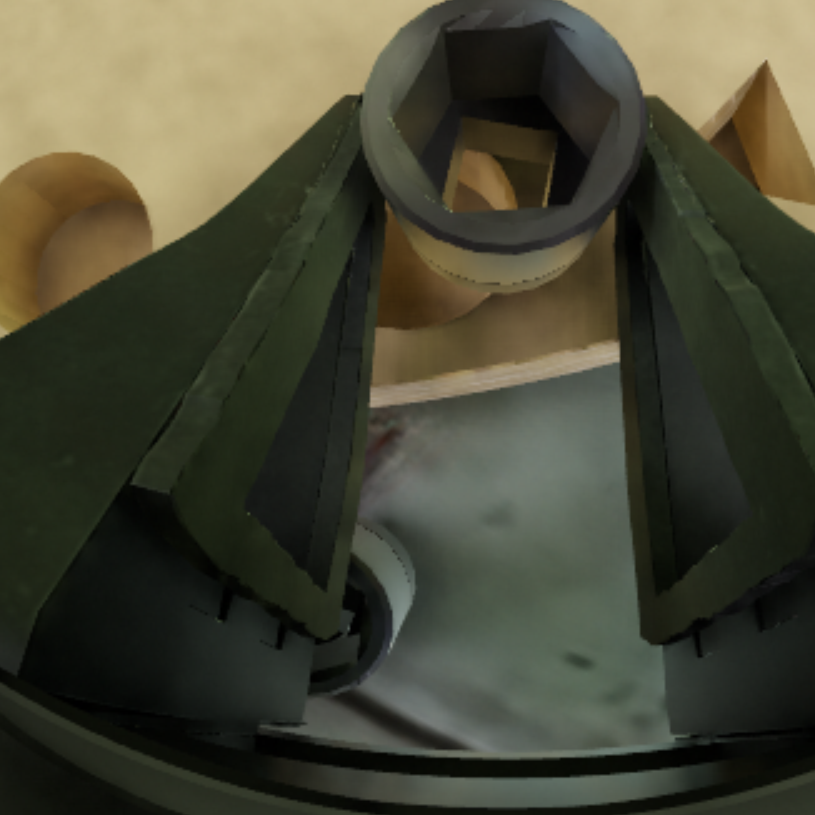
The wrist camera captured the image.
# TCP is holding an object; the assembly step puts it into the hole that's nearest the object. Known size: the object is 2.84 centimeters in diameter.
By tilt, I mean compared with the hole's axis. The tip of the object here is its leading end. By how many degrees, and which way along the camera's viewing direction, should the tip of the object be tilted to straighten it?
6° toward the camera
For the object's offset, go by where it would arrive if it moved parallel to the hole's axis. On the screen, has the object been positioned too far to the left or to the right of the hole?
It has been positioned too far to the right.
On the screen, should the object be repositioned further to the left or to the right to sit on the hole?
It should be repositioned further to the left.
